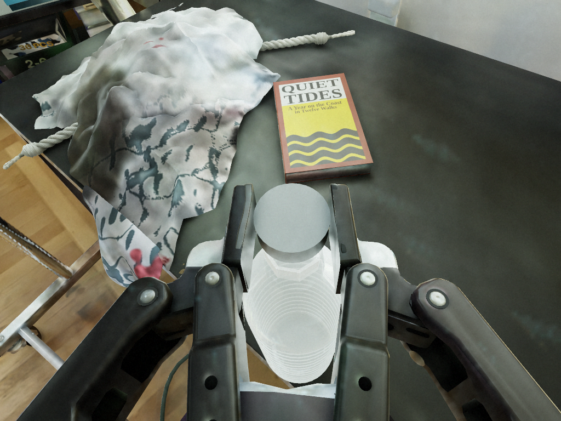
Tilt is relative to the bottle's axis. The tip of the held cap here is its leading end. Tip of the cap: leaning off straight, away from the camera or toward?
Away
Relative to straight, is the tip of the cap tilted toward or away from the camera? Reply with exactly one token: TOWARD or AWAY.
AWAY
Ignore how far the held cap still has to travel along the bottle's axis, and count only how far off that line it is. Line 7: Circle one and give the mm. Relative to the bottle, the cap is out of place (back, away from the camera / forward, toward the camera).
Back, away from the camera, 5.6 mm
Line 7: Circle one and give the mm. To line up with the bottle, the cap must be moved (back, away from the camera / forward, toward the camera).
Forward, toward the camera, 5.6 mm
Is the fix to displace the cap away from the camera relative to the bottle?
No
